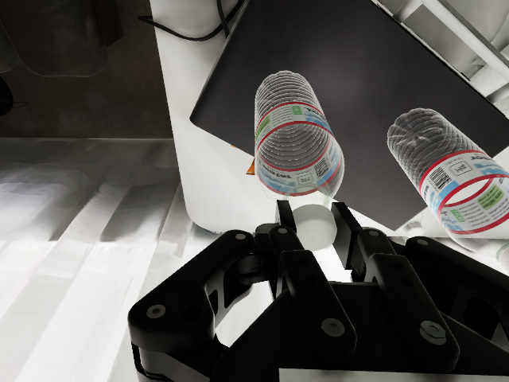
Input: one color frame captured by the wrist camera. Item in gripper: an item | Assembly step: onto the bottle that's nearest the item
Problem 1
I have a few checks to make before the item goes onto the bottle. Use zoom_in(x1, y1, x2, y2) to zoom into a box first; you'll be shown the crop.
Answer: zoom_in(260, 180, 360, 280)
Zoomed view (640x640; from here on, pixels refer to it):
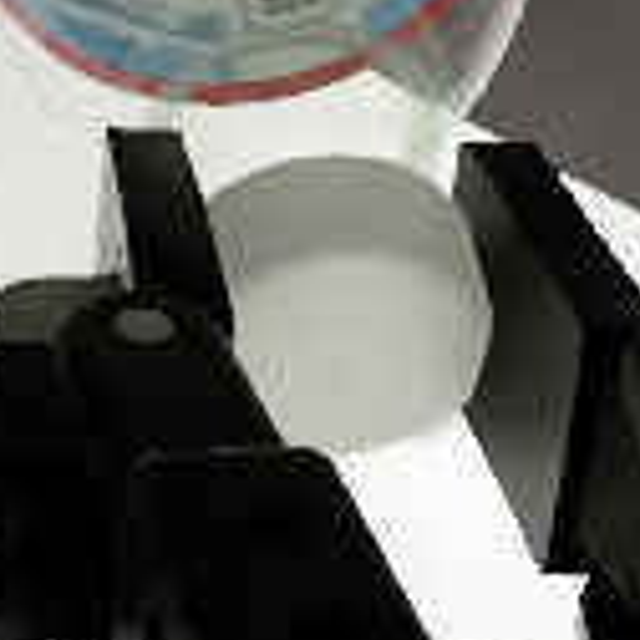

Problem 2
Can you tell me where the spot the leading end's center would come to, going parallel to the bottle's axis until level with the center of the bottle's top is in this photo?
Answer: [299, 173]

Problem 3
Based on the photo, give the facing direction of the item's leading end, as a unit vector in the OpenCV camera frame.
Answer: [0.01, -0.61, 0.79]

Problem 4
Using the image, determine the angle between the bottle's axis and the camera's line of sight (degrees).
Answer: 41°

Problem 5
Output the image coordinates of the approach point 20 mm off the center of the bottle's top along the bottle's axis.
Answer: [323, 297]

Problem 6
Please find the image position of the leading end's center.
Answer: [318, 270]

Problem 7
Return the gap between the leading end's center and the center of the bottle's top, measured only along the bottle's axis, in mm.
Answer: 13 mm

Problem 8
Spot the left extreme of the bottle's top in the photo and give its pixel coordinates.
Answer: [145, 174]

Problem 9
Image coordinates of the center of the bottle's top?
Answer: [292, 146]

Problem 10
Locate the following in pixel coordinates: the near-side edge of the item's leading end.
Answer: [295, 157]

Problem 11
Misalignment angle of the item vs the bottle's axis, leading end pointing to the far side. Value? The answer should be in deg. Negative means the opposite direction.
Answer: 0

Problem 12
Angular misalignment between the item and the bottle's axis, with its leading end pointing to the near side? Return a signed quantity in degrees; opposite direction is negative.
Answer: 0

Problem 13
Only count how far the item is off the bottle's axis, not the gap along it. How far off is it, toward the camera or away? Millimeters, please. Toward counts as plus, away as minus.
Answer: -3 mm

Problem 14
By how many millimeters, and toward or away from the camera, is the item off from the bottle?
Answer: 3 mm away from the camera.

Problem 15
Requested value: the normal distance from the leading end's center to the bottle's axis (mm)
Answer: 3 mm

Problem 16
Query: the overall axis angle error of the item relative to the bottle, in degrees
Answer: 0°
